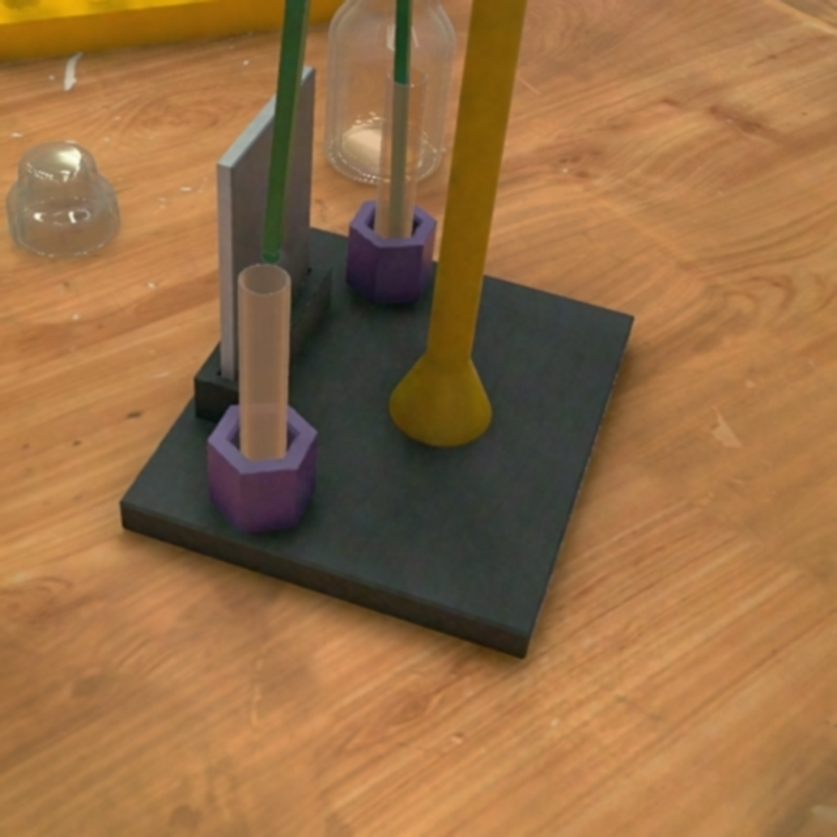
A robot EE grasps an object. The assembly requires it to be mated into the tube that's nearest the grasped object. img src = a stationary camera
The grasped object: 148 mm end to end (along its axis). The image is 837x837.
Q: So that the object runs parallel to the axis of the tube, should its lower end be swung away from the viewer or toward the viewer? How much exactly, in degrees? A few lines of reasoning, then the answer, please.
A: Lower end at (270, 261)
50 mm back along its center line: (287, 100)
If it were straight, that would be at (272, 73)
The difference has a component of 22.8 px toward the viewer
At about 2.47 px/mm, that's 22.8 / 2.47 = 9.2 mm
Its back end leans asin(9.2 / 50) = 11° that way, so its lower end points away from the viewer
Answer: toward, 11°
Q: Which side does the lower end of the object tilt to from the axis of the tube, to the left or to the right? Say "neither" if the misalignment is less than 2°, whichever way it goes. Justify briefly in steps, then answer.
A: Lower end at (270, 261)
50 mm back along its center line: (287, 100)
If it were straight, that would be at (272, 73)
The difference has a component of 15.0 px to the right
At about 4.81 px/mm, that's 15.0 / 4.81 = 3.1 mm
Its back end leans asin(3.1 / 50) = 4° that way, so its lower end points to the left
Answer: left
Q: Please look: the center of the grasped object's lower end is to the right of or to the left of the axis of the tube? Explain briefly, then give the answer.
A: Lower end at (270, 261), tube at (264, 279)
Gap along the axis ≈ 3.7 mm
Pushed straight in, it lands at (270, 274)
Its miss has a component of 5.8 px to the right
Scale that way ≈ 4.18 px/mm
Offset = 5.8 / 4.18 = 1.4 mm
Answer: right
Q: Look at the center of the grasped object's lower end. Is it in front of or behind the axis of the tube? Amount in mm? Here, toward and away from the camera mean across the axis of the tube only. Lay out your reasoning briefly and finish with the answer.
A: Lower end at (270, 261), tube at (264, 279)
Gap along the axis ≈ 3.7 mm
Pushed straight in, it lands at (270, 274)
Its miss has a component of 5.4 px away from the viewer
Scale that way ≈ 2.59 px/mm
Offset = 5.4 / 2.59 = 2.1 mm
Answer: behind, 2.1 mm
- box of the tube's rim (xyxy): [242, 265, 286, 293]
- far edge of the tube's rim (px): (264, 265)
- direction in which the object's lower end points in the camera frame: [-0.17, 0.57, 0.81]
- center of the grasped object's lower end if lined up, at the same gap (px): (264, 266)
